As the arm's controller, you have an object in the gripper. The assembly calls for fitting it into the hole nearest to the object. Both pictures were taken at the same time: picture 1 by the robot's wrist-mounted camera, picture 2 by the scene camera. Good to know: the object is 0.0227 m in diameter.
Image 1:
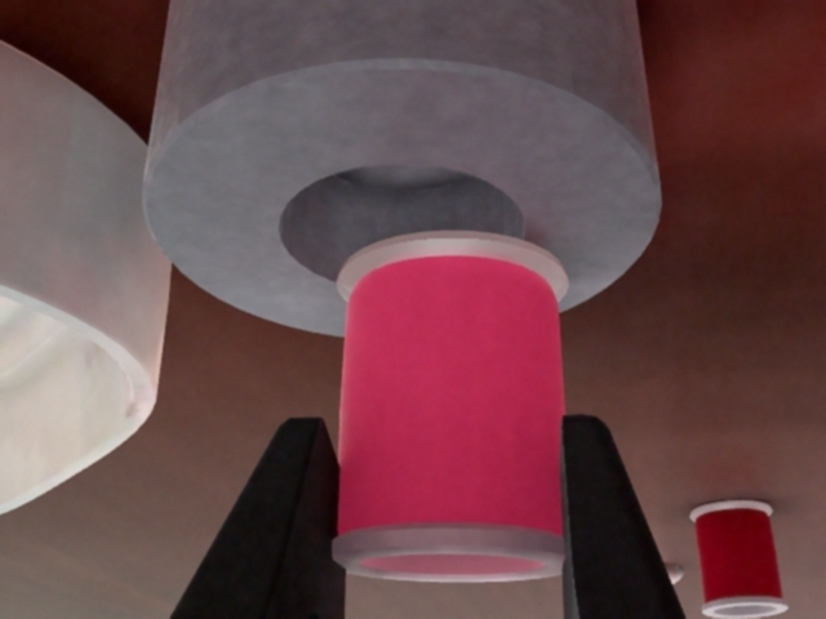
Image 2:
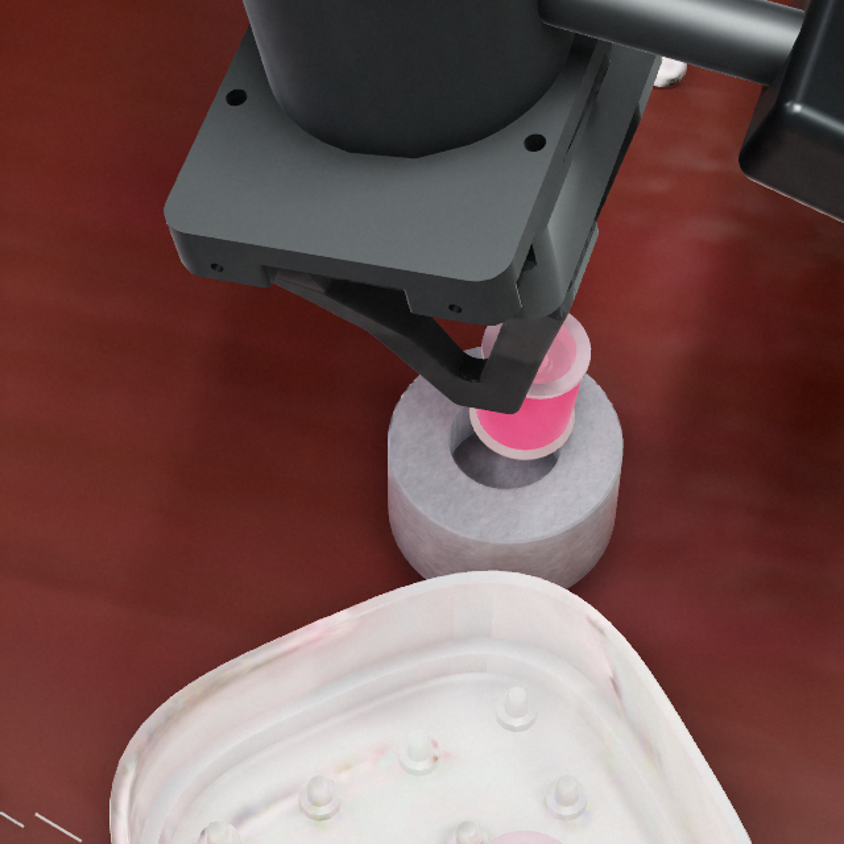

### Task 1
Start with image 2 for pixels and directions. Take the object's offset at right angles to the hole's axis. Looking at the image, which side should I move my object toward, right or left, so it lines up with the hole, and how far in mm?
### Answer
Left, 3.1 mm
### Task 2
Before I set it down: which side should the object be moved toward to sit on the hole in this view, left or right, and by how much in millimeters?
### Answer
Left, 3.1 millimeters
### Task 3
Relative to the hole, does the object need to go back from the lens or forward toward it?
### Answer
Forward toward the lens, 4.1 mm.
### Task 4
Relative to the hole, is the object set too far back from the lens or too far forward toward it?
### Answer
Too far back from the lens, 4.1 mm.
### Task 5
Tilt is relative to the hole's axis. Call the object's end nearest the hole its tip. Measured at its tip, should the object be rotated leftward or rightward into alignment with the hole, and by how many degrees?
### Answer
Rightward, 5°
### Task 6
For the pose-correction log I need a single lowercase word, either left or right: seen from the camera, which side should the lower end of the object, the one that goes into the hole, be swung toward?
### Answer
right
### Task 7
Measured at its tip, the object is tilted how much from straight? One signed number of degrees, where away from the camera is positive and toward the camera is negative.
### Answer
+3°
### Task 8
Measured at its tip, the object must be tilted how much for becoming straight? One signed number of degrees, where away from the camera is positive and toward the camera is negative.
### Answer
-3°
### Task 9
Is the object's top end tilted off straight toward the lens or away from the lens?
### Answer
Toward the lens, 3 degrees.
